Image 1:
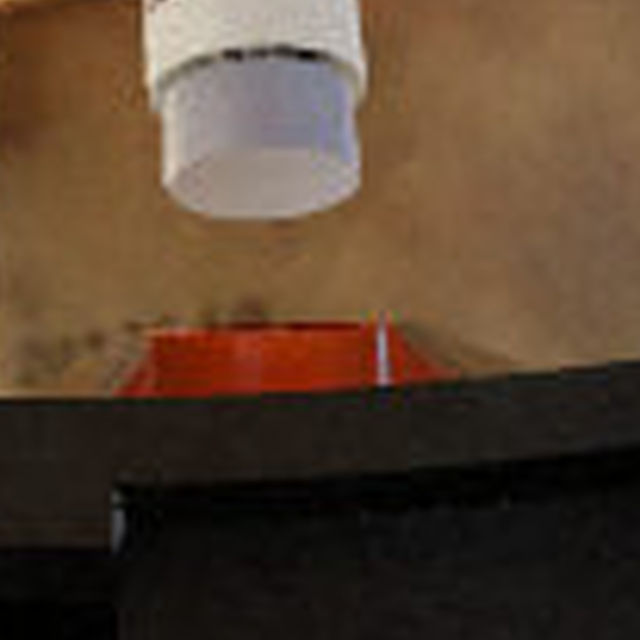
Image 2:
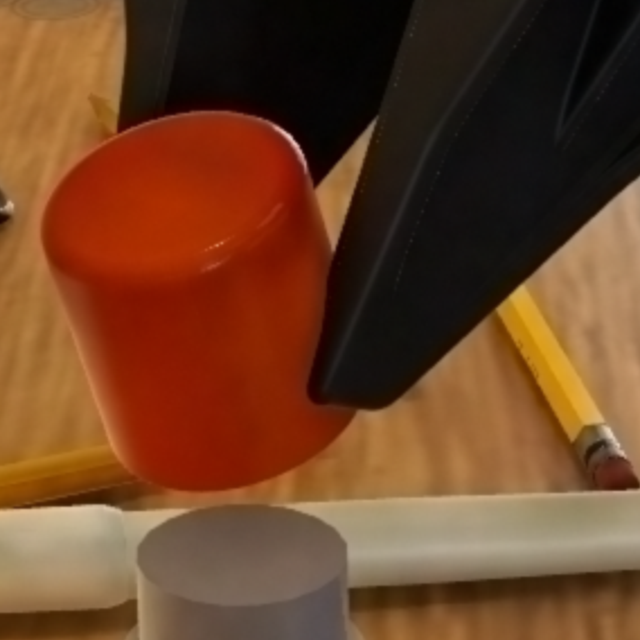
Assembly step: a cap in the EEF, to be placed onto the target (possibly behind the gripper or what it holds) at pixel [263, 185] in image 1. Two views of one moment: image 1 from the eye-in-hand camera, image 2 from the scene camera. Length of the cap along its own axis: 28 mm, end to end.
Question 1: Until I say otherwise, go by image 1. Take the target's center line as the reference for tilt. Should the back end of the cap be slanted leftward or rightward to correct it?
It should be slanted rightward.
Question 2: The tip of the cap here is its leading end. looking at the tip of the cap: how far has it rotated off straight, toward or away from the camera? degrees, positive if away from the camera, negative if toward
-18.9°
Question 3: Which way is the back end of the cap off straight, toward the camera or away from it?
Away from the camera, by 18.9°.
